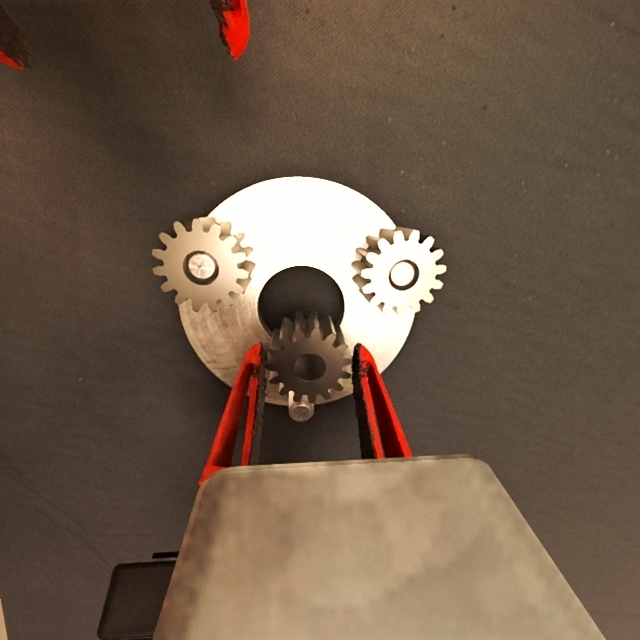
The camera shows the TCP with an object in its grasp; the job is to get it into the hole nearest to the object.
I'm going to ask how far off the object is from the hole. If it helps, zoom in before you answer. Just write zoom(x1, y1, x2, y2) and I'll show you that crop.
zoom(180, 250, 400, 470)
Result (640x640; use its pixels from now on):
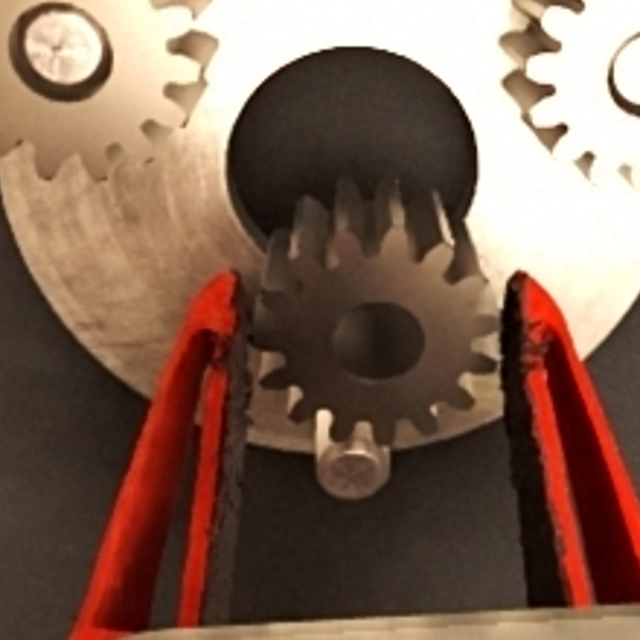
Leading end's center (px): (373, 275)
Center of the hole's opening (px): (354, 171)
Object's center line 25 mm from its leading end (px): (377, 341)
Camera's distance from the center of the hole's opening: 16.5 cm
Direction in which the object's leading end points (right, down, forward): [-0.07, -0.36, 0.93]
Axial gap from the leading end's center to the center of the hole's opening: 11 mm
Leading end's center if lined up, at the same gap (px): (356, 189)
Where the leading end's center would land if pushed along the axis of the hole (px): (370, 252)
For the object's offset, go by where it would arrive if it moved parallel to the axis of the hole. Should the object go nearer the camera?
Yes
